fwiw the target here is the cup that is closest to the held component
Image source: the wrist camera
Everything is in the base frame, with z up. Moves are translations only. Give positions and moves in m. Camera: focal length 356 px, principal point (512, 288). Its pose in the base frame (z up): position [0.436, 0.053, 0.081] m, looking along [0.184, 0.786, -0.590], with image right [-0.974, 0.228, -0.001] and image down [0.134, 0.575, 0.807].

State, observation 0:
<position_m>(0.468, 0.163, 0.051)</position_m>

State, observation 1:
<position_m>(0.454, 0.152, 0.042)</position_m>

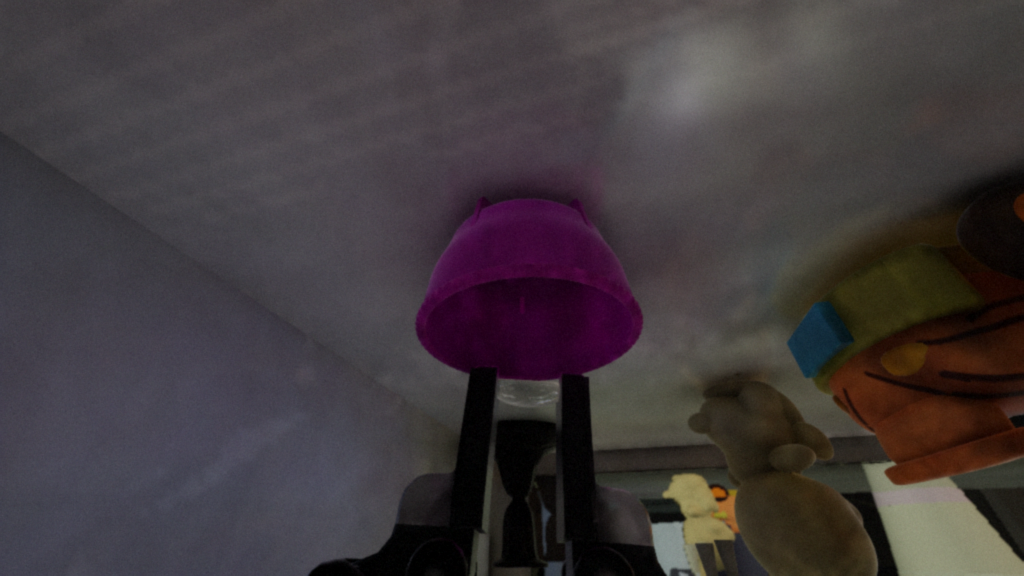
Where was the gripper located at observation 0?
(0.468, 0.163, 0.051)
